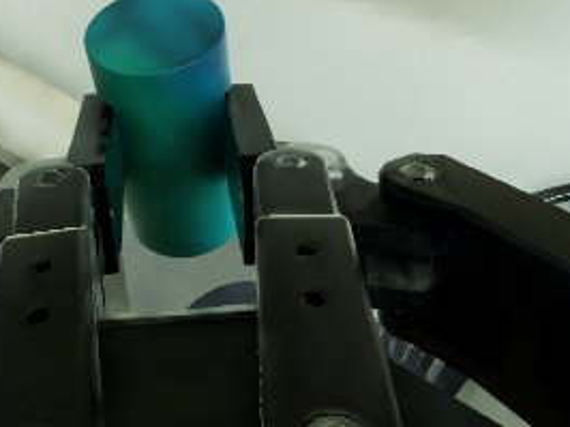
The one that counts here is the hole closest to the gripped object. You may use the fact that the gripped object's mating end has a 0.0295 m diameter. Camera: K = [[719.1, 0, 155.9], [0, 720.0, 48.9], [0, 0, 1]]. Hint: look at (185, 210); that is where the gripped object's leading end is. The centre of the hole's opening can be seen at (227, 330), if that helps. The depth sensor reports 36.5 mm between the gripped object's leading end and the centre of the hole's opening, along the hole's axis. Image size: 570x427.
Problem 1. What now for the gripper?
Swing the gripped object's tail end 11° left and 20° away from the camera, pivoting on its leading end. Move the gripped object 5.1 mm left and 4.0 mm toward the camera. Then guide it straight in.

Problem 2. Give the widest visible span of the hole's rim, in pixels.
133 px

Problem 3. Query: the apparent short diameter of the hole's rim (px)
94 px

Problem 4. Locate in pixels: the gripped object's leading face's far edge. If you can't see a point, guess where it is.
(167, 170)

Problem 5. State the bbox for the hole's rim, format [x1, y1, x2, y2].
[167, 281, 290, 388]

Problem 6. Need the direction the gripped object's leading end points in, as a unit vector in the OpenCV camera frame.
[0.14, 0.78, 0.62]

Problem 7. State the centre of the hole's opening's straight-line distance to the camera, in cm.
20.7 cm

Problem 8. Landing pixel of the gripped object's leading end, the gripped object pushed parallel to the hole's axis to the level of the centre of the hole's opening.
(238, 312)

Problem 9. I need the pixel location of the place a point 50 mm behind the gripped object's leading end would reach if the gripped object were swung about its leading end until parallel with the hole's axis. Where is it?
(99, 44)
